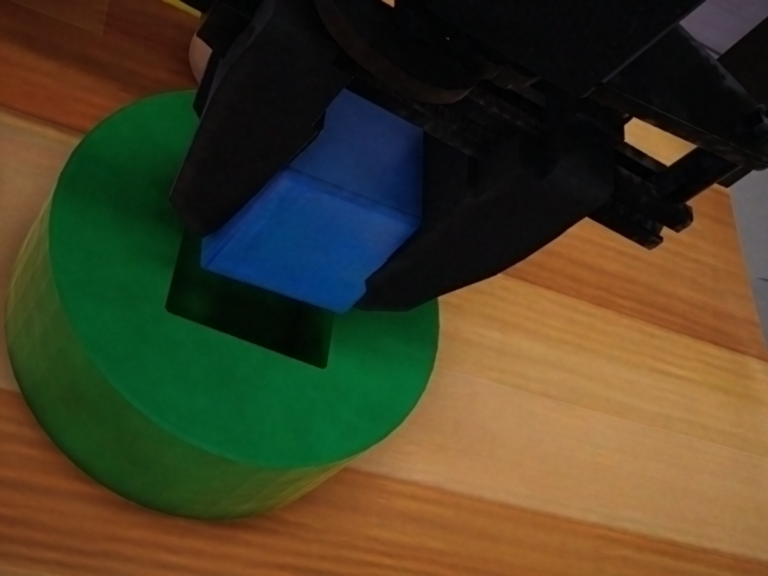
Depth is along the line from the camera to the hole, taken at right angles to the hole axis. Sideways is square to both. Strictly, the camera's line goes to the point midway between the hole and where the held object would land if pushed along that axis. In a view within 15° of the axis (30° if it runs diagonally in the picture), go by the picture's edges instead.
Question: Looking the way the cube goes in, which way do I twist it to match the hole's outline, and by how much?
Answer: Clockwise, 6.6°

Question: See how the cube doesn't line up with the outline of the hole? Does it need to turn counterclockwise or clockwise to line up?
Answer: clockwise

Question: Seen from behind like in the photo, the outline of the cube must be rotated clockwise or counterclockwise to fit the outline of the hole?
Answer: clockwise

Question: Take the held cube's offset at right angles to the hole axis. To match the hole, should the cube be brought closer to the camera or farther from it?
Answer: Closer

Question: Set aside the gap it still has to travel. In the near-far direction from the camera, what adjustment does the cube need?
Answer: Move it nearer the camera.

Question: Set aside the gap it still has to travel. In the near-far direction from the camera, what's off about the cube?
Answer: It's too far from the camera.

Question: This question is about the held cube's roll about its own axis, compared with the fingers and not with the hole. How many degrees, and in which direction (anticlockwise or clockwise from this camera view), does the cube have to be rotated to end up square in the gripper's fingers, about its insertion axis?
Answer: 6.0°, clockwise

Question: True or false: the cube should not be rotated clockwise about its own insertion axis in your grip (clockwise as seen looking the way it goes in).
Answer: False

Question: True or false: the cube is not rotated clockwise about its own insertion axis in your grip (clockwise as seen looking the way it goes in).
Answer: True

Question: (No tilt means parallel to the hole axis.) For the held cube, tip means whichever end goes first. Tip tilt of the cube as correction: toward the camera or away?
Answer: As correction, the tip should be tilted 6.4° away from the camera.

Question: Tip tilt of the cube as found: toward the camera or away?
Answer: As found, the tip is tilted 6.4° toward the camera.

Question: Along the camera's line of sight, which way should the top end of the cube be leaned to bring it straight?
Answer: Toward the camera

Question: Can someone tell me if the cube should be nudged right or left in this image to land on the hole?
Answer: It should be nudged right.

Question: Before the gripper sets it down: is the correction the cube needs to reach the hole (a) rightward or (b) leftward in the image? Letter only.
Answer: a
